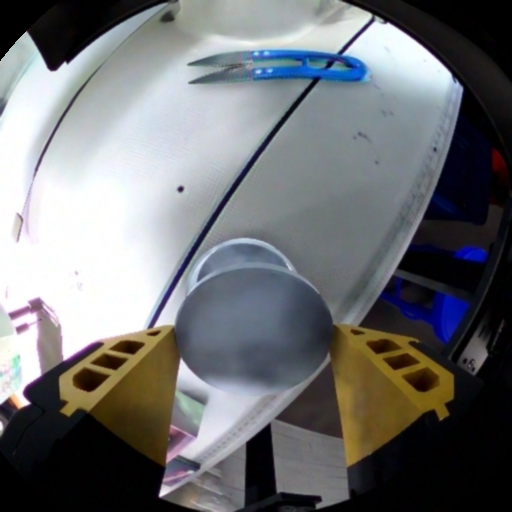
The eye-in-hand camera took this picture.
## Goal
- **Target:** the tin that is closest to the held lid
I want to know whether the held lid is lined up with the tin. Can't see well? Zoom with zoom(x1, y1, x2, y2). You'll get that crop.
zoom(60, 170, 360, 470)
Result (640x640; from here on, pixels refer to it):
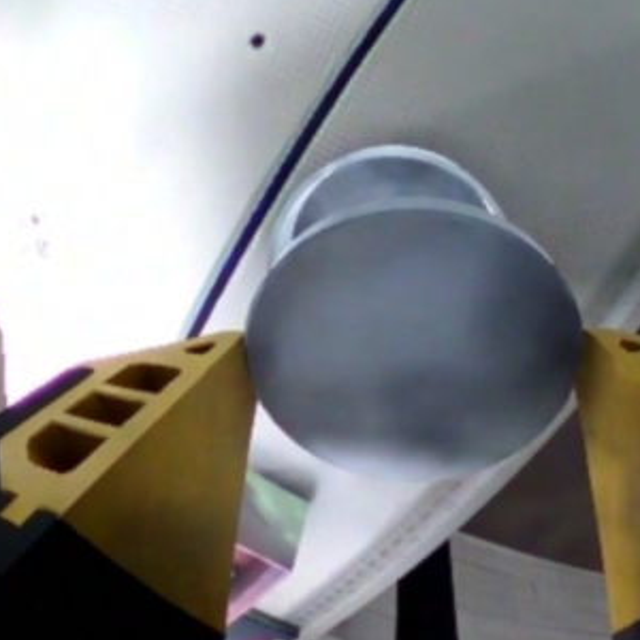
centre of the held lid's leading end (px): (413, 353)
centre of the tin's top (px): (390, 277)
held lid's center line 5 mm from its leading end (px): (413, 367)
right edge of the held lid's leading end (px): (569, 355)
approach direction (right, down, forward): [-0.01, -0.12, 0.99]
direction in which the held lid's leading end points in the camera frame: [-0.01, -0.26, 0.97]
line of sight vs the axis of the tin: 18 degrees
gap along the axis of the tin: 25 mm
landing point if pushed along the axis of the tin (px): (413, 309)
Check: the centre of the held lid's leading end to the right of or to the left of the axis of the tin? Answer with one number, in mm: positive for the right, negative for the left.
6
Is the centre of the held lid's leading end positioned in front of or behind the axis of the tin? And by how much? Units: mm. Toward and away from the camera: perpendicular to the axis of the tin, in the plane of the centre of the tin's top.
behind, 8 mm
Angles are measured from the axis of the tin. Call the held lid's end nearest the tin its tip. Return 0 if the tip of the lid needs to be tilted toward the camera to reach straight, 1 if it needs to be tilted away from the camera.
1
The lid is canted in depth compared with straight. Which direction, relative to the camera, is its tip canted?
Toward the camera
